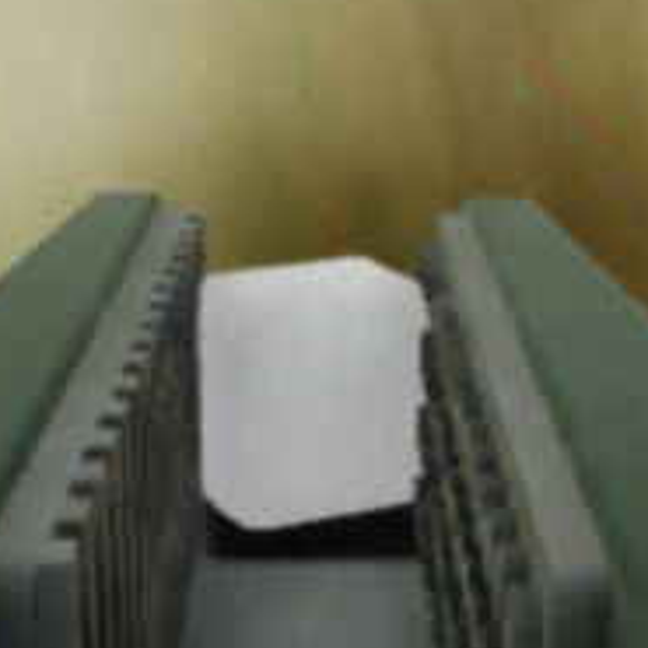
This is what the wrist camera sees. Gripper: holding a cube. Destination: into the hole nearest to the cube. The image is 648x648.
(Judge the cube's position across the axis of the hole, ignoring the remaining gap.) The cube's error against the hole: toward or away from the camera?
Toward
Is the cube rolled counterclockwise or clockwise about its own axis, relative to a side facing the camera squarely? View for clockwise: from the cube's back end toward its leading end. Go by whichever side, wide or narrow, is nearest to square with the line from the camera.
Counterclockwise
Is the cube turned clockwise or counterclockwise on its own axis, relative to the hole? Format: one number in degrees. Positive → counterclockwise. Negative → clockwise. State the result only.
24
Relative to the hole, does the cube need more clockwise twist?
Yes.
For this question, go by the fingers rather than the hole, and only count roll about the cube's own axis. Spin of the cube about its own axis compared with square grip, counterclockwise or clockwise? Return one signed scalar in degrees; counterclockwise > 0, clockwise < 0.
24
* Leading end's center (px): [309, 497]
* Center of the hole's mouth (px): [319, 519]
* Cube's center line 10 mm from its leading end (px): [305, 364]
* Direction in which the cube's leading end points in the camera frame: [0.04, 0.91, 0.42]
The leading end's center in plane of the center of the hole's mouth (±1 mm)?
No
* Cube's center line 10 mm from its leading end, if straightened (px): [306, 364]
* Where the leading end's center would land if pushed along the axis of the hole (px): [310, 536]
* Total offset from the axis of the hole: 0.0033 m
